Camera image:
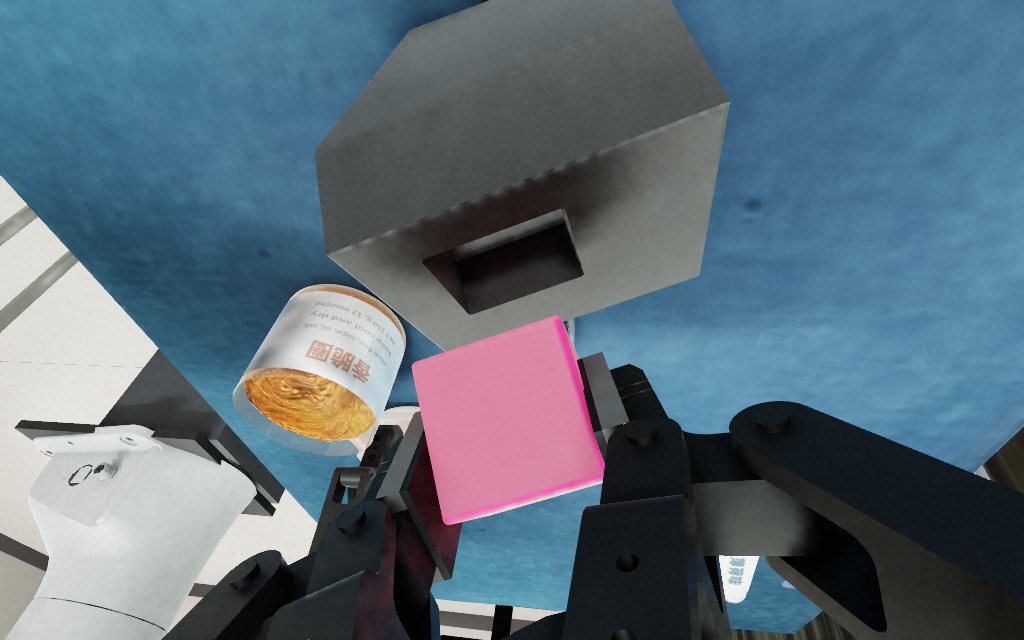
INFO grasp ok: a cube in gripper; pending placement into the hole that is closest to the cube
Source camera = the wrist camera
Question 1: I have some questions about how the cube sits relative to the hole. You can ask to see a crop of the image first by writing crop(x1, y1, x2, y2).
crop(190, 120, 680, 610)
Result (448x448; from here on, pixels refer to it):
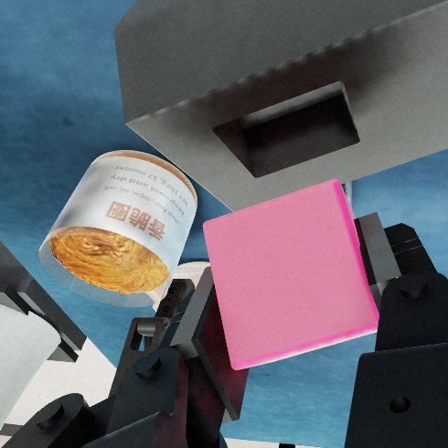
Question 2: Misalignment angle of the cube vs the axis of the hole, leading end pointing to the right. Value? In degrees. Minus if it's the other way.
-1
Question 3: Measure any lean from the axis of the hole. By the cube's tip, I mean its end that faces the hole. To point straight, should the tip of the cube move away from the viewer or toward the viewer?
away
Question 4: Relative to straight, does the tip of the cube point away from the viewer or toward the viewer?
toward
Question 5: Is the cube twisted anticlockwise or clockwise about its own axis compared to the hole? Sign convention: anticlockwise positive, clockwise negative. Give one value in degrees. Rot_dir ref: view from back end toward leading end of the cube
-1
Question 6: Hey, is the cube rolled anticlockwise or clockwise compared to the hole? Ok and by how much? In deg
1° clockwise
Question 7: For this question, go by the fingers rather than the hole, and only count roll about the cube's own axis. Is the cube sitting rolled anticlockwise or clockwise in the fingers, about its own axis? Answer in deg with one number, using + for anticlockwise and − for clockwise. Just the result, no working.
-1
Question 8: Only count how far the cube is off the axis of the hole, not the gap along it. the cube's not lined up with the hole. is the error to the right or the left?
to the left
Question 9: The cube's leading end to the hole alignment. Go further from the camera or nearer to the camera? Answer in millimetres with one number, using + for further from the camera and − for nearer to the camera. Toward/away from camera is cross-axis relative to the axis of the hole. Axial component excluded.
+8
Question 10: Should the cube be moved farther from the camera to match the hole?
Yes
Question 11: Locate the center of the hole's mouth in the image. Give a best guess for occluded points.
(293,136)
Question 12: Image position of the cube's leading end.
(284,215)
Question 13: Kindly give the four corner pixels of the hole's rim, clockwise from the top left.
(210,128), (342,79), (360,142), (255,178)
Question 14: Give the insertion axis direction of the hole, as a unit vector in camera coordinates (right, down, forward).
[-0.24, -0.88, 0.41]
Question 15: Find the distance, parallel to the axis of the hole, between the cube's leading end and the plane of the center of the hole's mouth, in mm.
29 mm
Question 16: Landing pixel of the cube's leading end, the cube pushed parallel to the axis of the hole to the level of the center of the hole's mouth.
(262,130)
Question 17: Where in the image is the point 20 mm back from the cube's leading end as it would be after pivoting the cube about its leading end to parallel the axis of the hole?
(302,285)
